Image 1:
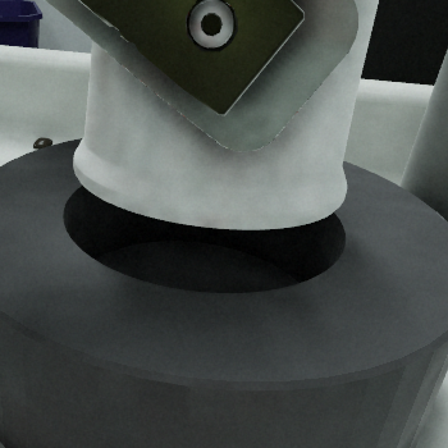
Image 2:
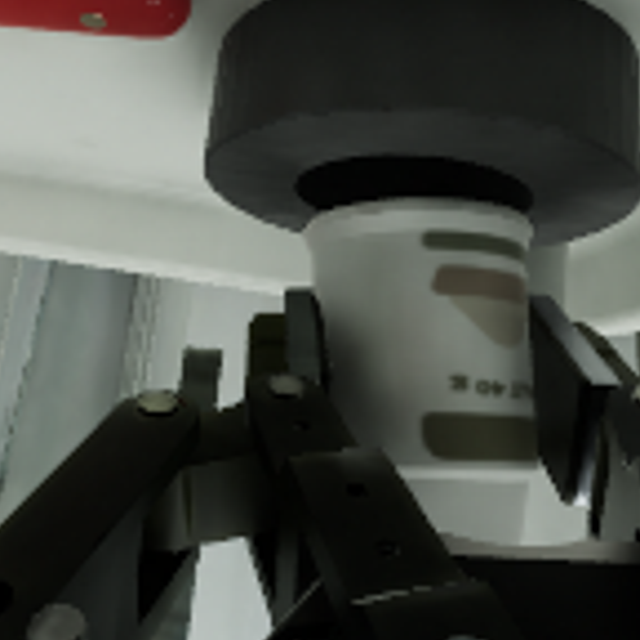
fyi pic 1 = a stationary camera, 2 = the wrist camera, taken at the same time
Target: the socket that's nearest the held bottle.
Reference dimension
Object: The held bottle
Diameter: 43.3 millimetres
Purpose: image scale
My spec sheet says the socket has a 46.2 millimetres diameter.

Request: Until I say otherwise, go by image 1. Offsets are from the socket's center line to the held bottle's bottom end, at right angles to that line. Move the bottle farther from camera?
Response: No
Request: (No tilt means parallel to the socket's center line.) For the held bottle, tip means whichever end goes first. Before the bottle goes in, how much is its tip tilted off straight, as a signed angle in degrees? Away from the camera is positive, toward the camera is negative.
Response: -6°
